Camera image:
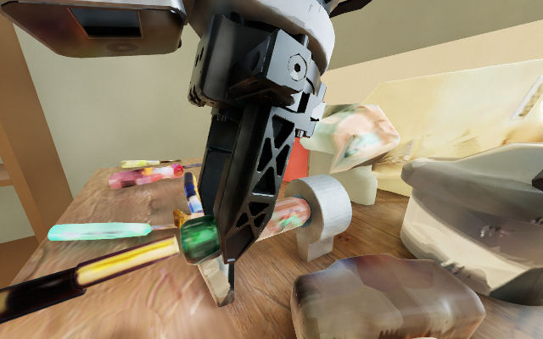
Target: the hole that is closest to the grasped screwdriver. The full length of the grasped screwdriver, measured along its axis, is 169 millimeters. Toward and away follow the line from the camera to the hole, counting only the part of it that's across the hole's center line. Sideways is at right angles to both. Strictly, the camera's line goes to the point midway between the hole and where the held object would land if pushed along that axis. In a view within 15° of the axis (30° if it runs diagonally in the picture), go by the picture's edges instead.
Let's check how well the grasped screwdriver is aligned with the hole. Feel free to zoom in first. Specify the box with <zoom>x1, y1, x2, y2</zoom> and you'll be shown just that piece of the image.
<zoom>240, 160, 340, 260</zoom>
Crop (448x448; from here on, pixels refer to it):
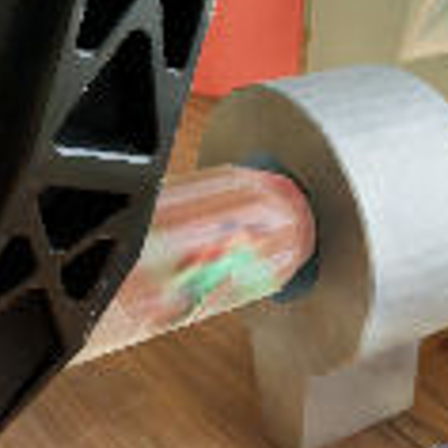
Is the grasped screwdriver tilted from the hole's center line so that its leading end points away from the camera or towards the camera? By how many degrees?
Away, 3°
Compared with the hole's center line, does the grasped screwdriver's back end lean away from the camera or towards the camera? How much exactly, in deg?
Towards, 3°
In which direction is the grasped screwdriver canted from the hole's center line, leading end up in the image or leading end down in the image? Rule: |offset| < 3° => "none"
none
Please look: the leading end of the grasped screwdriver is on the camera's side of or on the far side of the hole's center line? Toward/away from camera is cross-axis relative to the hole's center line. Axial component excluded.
Camera's side
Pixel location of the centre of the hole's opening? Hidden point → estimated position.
(269, 226)
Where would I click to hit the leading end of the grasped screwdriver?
(286, 217)
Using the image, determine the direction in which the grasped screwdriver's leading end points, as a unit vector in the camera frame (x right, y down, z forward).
[0.86, -0.14, 0.49]
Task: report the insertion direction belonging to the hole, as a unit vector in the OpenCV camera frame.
[0.89, -0.12, 0.44]
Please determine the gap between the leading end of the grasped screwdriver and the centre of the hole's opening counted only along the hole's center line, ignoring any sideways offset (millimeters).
1 mm
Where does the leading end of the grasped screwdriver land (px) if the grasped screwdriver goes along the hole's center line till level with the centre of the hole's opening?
(290, 217)
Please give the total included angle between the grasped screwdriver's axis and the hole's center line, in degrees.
3°
